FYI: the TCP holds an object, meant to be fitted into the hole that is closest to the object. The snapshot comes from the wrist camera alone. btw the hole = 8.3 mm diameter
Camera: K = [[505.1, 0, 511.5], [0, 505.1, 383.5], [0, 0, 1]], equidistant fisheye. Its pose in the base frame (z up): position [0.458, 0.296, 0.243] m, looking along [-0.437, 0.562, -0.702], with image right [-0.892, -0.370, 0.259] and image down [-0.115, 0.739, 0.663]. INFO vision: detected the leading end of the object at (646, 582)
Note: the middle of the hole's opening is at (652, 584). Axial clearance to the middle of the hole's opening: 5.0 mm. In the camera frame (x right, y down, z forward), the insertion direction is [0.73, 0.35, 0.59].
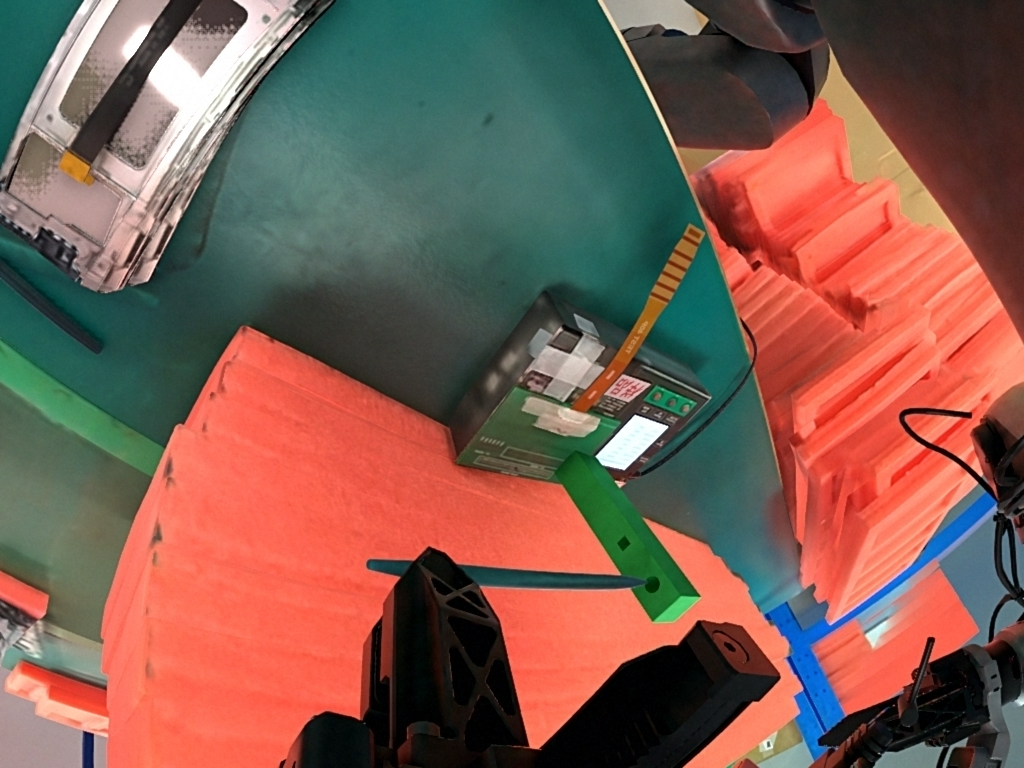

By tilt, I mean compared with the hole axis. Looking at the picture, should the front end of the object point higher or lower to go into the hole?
lower
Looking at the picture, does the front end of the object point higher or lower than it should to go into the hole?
higher
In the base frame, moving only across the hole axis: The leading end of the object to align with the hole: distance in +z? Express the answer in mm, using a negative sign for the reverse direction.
0.8
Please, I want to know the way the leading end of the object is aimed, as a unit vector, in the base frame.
[-0.96, 0.29, -0.04]
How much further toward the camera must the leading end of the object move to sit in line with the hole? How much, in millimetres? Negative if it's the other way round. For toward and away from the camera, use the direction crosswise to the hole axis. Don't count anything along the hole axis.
0.3
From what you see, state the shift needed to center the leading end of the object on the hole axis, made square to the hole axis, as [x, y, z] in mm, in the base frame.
[0.1, 0.2, 0.8]
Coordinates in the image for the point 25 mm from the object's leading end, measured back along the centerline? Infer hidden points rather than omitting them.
(613, 582)
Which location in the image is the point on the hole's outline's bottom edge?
(651, 593)
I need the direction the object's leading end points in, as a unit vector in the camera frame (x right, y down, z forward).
[0.74, 0.30, 0.61]
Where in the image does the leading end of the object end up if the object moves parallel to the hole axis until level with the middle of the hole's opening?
(651, 582)
